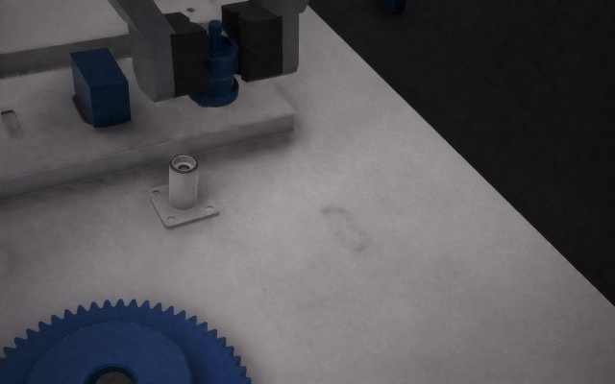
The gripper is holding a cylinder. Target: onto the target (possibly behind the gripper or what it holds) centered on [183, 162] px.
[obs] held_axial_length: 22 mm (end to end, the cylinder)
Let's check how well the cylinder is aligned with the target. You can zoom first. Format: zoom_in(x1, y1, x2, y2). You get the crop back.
zoom_in(90, 0, 330, 240)
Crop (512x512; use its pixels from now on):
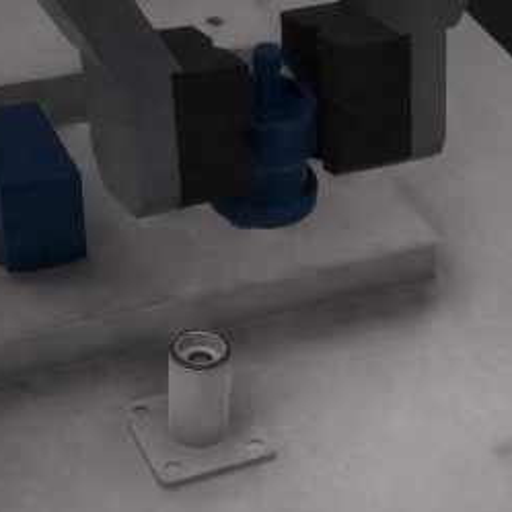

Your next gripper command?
Move the cylinder 7.5 mm left and 6.3 mm closer to the camera. Then slide it straight on.

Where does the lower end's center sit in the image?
[262, 198]

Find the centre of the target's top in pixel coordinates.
[200, 347]

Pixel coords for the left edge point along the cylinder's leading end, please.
[206, 195]

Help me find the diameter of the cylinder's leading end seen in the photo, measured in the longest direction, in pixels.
110 px

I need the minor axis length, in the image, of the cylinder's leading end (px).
63 px

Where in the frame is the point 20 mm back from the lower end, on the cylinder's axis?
[268, 64]

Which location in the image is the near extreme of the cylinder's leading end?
[261, 231]

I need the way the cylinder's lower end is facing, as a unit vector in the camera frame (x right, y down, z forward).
[-0.13, 0.73, 0.67]

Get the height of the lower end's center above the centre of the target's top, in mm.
20.8 mm

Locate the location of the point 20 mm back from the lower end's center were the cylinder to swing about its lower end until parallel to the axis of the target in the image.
[268, 64]

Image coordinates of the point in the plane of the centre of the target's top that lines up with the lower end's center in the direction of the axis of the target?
[256, 320]

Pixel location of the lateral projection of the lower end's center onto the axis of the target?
[202, 224]
